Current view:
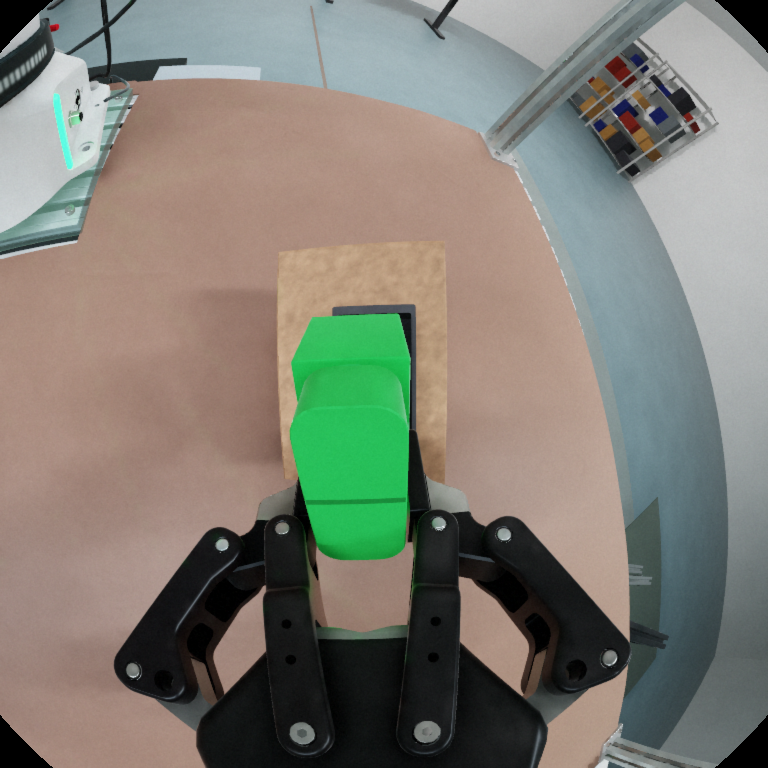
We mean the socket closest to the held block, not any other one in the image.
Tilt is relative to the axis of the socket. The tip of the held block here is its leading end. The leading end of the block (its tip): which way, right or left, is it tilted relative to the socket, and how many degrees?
Left, 9.8°
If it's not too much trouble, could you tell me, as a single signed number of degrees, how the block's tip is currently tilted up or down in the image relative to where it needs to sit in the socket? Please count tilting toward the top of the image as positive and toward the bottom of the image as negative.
+23.5°
